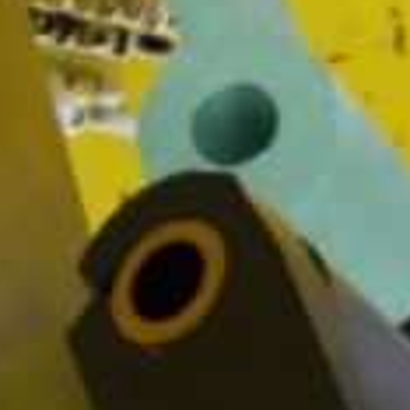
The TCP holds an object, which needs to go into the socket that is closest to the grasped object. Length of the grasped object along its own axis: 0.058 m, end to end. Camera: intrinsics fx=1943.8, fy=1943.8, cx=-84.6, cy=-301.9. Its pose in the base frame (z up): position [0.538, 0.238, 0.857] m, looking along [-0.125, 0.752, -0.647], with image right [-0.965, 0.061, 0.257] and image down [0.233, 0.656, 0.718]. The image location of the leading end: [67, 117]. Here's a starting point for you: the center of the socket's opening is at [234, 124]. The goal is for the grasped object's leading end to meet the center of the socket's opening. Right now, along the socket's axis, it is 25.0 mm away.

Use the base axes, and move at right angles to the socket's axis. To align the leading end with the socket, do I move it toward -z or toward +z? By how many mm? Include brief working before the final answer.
Move to the right ≈ 7.2 mm, along [-0.87, -0.40, 0.29]
Move toward the bottom of the picture ≈ -6.9 mm, along [0.26, 0.12, 0.96]
z: 7.2 × 0.29 + -6.9 × 0.96 = -4.5 mm
Answer: 4.5 mm -z
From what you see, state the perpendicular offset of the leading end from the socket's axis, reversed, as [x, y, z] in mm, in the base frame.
[-8.1, -3.8, -4.5]
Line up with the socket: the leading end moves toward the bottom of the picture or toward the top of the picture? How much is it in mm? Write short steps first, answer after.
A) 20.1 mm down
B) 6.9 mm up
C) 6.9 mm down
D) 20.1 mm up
Leading end at [67, 117], socket at [234, 124]
Gap along the axis ≈ 25.0 mm
Pushed straight in, it lands at [170, 204]
Its miss has a component of 67.8 px toward the bottom of the picture
Scale that way ≈ 9.83 px/mm
Offset = 67.8 / 9.83 = 6.9 mm
Answer: B
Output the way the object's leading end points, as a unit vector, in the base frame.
[-0.55, 0.76, 0.33]
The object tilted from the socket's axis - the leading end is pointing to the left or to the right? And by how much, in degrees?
Hard to tell from this view: probably between 10 degrees right and 48 degrees right. I'd look again from closer, or from another side.
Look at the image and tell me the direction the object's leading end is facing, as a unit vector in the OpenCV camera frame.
[0.67, 0.61, 0.43]
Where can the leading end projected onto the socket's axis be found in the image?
[138, 30]
